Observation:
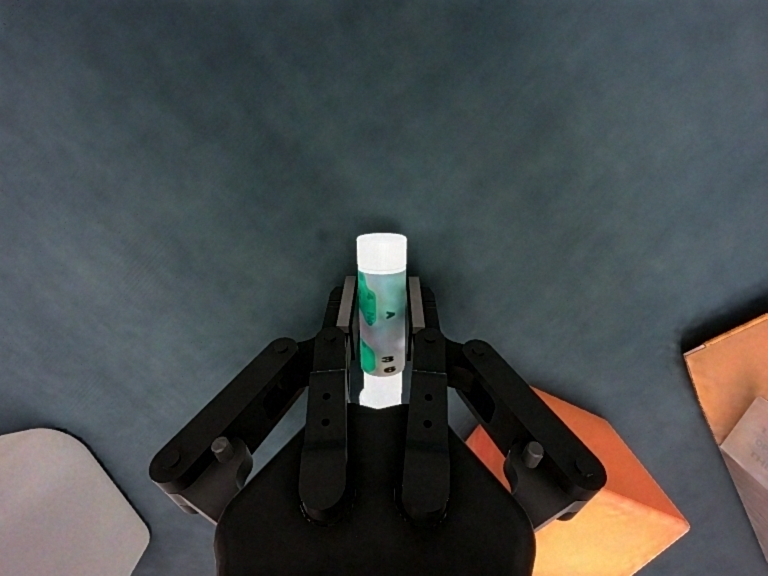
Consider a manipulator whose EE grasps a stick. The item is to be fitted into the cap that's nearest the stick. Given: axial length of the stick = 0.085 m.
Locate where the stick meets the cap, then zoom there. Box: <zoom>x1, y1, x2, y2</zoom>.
<zoom>280, 220, 490, 430</zoom>
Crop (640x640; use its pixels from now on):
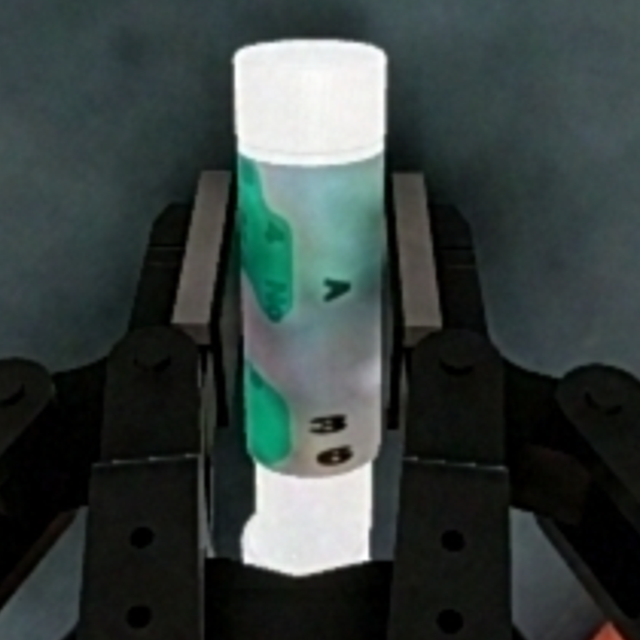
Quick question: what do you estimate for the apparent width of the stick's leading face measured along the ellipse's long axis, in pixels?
113 px
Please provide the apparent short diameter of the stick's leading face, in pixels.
68 px
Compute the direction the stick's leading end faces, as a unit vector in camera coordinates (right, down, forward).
[0.01, 0.95, 0.31]
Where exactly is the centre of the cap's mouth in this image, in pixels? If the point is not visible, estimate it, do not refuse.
(305, 535)
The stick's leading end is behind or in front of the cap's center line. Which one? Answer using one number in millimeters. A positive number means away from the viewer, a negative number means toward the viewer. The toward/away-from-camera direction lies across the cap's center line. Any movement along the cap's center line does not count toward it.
-4.8
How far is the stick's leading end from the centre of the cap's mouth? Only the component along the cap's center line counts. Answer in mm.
6.5 mm
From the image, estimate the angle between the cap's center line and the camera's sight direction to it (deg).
51°
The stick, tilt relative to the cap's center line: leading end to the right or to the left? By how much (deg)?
left, 2°
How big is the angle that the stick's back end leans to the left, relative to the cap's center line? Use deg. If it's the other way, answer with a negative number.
-2
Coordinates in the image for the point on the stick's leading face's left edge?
(257, 524)
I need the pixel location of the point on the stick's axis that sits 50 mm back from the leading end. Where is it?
(311, 263)
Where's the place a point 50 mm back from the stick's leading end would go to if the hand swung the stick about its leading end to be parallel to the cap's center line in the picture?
(303, 271)
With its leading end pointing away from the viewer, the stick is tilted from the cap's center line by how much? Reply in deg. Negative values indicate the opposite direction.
-4
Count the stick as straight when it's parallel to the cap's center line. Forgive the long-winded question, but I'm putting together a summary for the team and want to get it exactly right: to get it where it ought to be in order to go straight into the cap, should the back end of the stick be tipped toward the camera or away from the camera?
Toward
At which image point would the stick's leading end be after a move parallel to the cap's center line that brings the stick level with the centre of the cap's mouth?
(315, 552)
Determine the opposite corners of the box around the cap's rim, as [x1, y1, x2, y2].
[250, 500, 360, 573]
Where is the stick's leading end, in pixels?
(313, 523)
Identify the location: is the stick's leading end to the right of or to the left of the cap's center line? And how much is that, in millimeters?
right, 1.7 mm
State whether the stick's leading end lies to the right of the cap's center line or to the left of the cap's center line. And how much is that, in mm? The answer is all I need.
right, 1.7 mm
